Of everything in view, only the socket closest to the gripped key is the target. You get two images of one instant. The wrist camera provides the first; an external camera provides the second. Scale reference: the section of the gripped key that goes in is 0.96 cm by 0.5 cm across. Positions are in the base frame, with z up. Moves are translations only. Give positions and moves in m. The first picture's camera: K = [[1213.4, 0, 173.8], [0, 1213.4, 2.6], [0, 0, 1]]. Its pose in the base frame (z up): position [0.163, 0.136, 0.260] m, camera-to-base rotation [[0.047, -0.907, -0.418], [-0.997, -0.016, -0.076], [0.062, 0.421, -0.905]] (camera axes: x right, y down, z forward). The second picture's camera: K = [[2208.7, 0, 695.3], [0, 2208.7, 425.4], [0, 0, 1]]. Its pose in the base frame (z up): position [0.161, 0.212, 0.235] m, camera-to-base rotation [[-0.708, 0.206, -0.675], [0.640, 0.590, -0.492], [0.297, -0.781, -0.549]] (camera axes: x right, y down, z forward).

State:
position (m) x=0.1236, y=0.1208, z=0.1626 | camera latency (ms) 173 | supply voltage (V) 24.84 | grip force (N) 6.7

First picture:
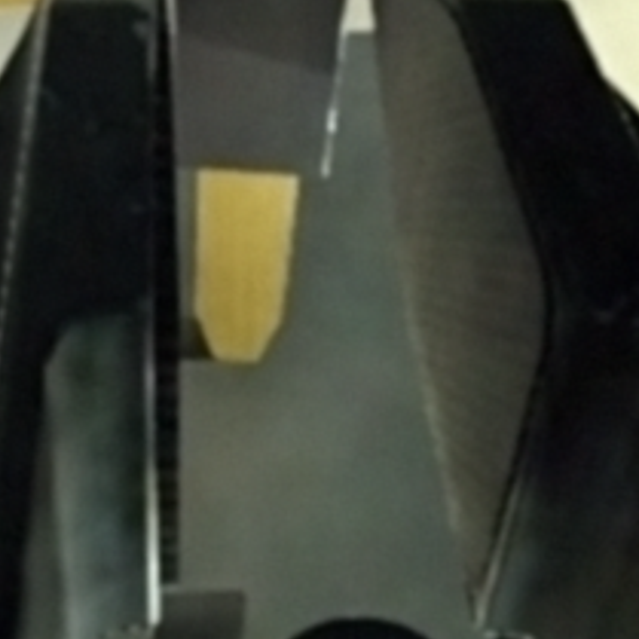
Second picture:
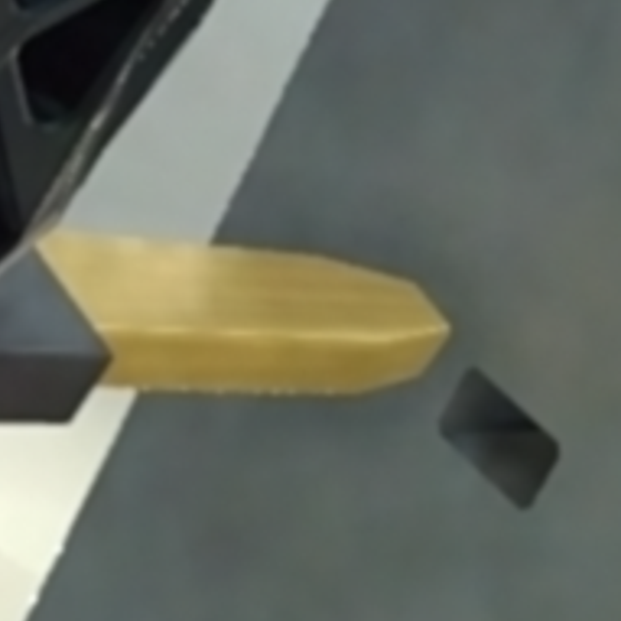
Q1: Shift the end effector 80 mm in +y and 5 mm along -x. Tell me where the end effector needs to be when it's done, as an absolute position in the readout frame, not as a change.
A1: x=0.1186, y=0.2008, z=0.1626
